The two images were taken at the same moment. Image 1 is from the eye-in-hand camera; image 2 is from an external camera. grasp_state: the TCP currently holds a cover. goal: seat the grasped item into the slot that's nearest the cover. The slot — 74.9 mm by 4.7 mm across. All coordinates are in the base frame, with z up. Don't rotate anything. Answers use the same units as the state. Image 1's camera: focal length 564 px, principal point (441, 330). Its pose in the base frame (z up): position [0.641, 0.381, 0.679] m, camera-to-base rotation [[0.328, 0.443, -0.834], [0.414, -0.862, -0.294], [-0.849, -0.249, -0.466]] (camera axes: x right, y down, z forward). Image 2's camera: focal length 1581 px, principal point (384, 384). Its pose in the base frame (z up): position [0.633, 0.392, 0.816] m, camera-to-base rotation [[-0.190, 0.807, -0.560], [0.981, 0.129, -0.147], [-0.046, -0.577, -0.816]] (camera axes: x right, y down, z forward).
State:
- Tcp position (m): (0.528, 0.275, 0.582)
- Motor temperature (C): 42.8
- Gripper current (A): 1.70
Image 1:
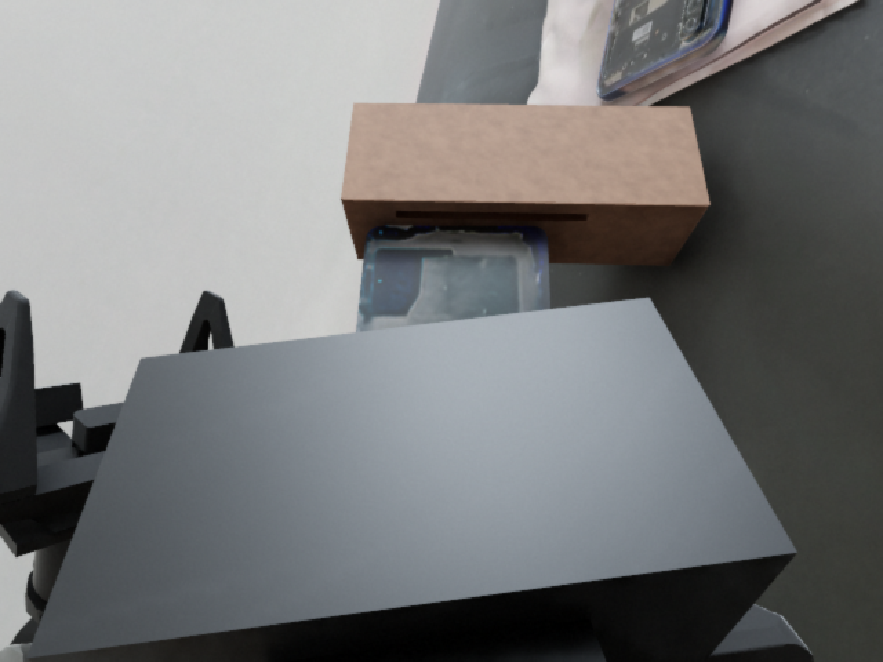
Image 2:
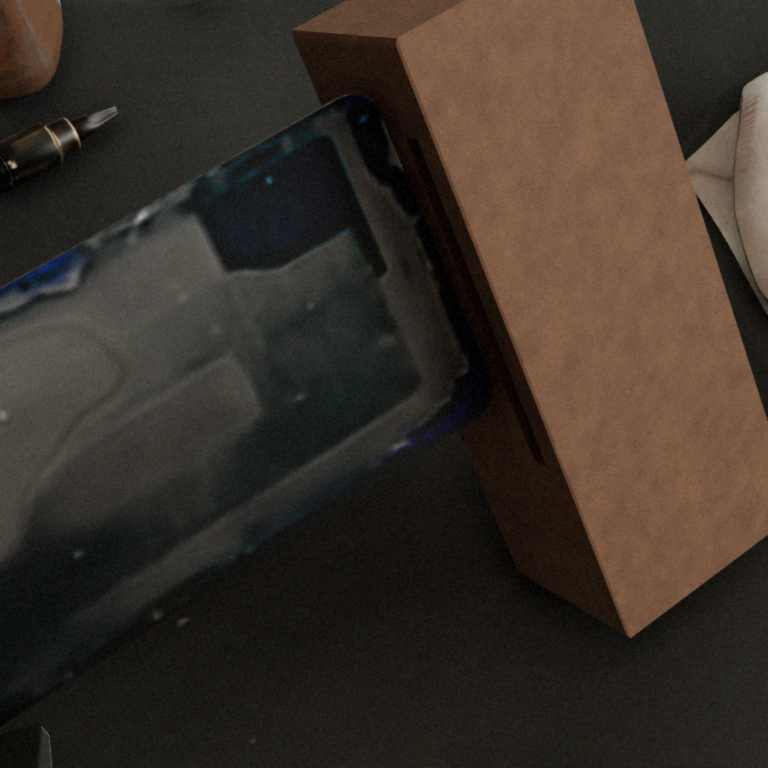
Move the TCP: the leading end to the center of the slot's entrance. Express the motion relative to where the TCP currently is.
(0.007, 0.010, -0.009)
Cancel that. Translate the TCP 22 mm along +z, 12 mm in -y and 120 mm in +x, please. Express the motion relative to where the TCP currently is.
(0.120, -0.012, 0.022)
